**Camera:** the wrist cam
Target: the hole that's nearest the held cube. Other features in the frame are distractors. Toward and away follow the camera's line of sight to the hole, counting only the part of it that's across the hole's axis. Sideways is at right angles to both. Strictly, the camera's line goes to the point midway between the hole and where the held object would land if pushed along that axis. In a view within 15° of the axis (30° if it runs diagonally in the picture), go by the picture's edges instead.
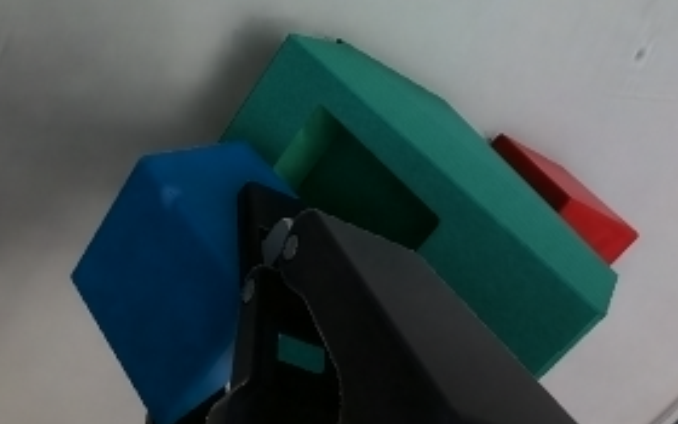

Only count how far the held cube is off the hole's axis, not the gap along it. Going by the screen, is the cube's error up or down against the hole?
The error is down on the screen.
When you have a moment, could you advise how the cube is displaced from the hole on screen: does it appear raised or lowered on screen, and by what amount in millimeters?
Lowered, 1.4 mm
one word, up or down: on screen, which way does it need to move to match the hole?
up
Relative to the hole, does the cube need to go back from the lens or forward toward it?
Forward toward the lens, 28.9 mm.
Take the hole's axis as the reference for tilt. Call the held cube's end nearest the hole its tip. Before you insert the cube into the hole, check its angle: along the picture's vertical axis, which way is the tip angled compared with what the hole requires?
Up
